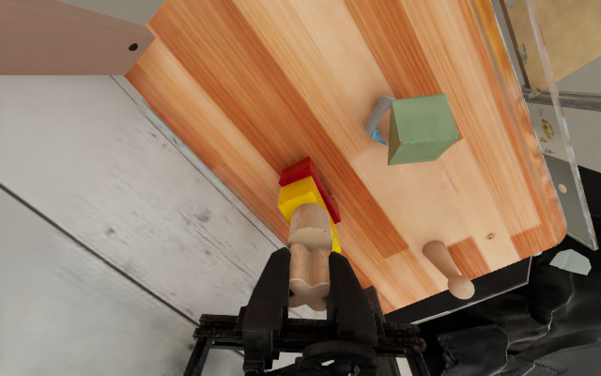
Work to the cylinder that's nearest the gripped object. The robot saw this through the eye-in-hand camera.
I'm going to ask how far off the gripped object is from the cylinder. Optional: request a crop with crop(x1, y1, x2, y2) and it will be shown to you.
crop(250, 200, 360, 310)
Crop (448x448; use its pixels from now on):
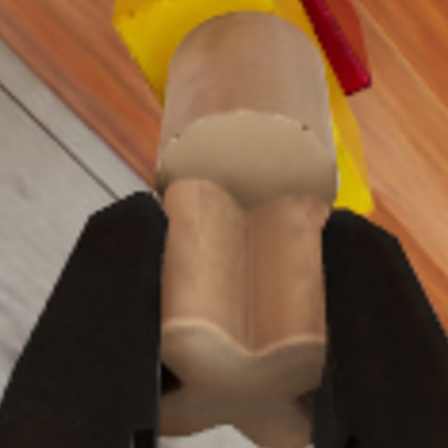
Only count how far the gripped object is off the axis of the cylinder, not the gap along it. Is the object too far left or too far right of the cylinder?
left
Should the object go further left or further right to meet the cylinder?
right
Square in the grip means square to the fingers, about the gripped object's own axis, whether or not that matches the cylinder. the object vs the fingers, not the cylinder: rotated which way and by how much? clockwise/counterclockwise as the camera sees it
clockwise, 8°
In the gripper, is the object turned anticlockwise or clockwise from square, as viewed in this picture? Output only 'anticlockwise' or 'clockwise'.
clockwise
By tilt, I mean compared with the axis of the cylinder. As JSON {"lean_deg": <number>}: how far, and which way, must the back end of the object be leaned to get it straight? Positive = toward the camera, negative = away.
{"lean_deg": 5}
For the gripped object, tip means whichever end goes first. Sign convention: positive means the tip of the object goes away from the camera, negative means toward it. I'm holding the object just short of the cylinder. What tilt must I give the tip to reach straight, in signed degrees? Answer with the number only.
5
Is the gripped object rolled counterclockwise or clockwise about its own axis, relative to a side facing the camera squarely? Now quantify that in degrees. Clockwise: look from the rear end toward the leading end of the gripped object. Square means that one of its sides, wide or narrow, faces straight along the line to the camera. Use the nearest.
Clockwise, 11°
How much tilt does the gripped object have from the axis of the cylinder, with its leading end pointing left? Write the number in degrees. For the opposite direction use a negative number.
1
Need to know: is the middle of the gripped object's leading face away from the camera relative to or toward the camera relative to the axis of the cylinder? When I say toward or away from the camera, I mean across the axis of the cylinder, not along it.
Away
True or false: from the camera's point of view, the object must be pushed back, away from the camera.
False
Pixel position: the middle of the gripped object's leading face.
(236, 245)
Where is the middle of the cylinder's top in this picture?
(246, 186)
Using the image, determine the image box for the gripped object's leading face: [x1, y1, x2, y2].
[143, 173, 337, 309]
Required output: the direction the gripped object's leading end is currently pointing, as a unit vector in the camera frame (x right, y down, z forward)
[0.02, -0.52, 0.85]
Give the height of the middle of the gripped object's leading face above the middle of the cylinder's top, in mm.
2 mm
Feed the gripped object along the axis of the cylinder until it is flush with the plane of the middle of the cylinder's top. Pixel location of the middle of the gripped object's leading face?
(236, 238)
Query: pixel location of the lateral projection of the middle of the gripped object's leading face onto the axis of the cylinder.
(246, 193)
